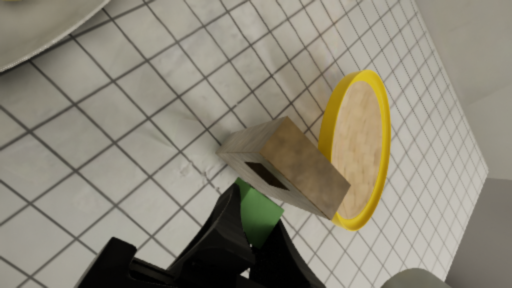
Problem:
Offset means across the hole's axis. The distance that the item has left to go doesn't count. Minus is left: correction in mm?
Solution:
-4.2 mm
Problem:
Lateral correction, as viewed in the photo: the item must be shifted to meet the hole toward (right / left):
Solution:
Left
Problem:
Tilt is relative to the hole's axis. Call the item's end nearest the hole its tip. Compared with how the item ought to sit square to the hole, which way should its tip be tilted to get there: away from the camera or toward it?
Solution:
Away from the camera
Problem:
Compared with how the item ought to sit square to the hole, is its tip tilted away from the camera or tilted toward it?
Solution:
Toward it
